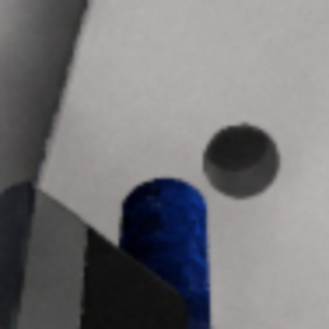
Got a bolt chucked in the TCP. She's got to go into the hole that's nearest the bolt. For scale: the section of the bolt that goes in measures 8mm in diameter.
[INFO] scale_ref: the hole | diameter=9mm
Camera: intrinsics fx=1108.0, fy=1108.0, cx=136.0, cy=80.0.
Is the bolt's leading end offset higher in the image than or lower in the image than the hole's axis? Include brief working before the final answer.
Leading end at [164, 210], hole at [241, 161]
Gap along the axis ≈ 29.0 mm
Pushed straight in, it lands at [165, 146]
Its miss has a component of 14.2 px up in the image
Scale that way ≈ 8.15 px/mm
Offset = 14.2 / 8.15 = 1.7 mm
Answer: higher

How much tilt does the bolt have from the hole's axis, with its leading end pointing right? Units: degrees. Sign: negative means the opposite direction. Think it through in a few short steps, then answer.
Leading end at [164, 210]
10 mm back along its center line: [163, 282]
If it were straight, that would be at [163, 241]
The difference has a component of 0.3 px left
At about 11.62 px/mm, that's 0.3 / 11.62 = 0.0 mm
Its back end leans asin(0.0 / 10) = 0° that way
Answer: 0

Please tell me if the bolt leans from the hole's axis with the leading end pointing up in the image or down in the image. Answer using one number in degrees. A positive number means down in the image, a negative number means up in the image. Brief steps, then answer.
Leading end at [164, 210]
10 mm back along its center line: [163, 282]
If it were straight, that would be at [163, 241]
The difference has a component of 43.7 px down in the image
At about 11.21 px/mm, that's 43.7 / 11.21 = 3.9 mm
Its back end leans asin(3.9 / 10) = 23° that way, so its leading end points up in the image
Answer: -23

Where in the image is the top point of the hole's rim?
[241, 124]

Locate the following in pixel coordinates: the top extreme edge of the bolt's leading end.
[164, 175]

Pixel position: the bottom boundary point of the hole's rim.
[240, 198]

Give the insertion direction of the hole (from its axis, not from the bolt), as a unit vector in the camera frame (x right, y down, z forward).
[0.03, -0.15, 0.99]

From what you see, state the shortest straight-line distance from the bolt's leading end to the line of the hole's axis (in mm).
9.2 mm

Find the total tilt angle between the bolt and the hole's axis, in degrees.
23 deg
